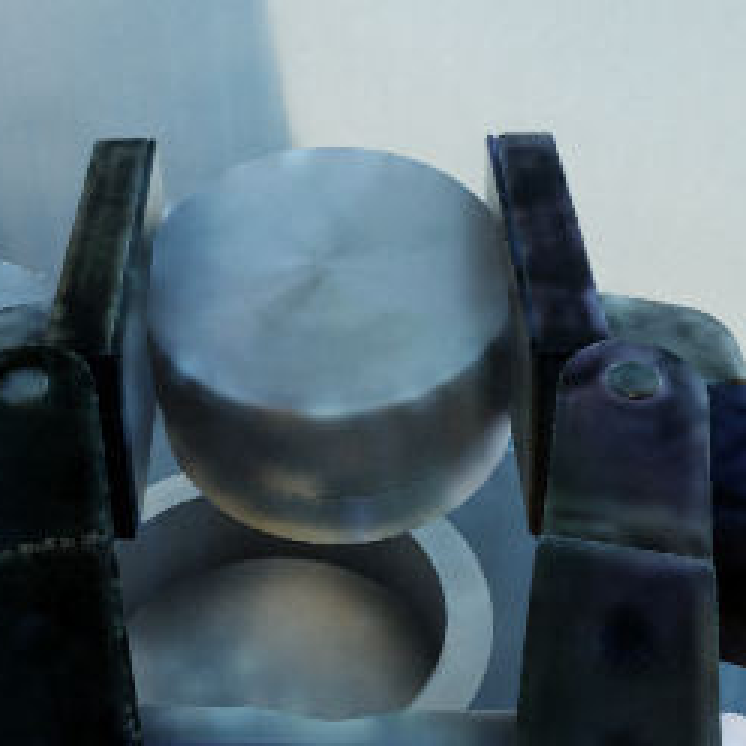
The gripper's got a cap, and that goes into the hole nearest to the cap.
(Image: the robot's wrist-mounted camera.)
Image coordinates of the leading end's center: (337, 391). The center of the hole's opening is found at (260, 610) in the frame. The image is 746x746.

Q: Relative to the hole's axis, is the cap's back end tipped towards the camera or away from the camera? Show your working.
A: Leading end at (337, 391)
10 mm back along its center line: (330, 321)
If it were straight, that would be at (330, 309)
The difference has a component of 10.5 px towards the camera
At about 5.43 px/mm, that's 10.5 / 5.43 = 1.9 mm
Its back end leans asin(1.9 / 10) = 11° that way, so its leading end points away from the camera
Answer: towards
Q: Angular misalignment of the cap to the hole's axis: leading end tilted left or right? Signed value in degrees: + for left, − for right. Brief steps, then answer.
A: Leading end at (337, 391)
10 mm back along its center line: (330, 321)
If it were straight, that would be at (330, 309)
The difference has a component of 1.4 px left
At about 9.45 px/mm, that's 1.4 / 9.45 = 0.1 mm
Its back end leans asin(0.1 / 10) = 1° that way, so its leading end points right
Answer: -1
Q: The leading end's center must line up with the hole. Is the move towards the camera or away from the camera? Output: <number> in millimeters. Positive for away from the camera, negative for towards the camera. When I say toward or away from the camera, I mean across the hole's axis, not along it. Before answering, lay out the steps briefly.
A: Leading end at (337, 391), hole at (260, 610)
Gap along the axis ≈ 24.8 mm
Pushed straight in, it lands at (354, 586)
Its miss has a component of 16.3 px away from the camera
Scale that way ≈ 6.78 px/mm
Offset = 16.3 / 6.78 = 2.4 mm
Answer: -2.4
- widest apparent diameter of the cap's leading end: 352 px
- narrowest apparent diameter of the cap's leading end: 275 px
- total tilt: 11°
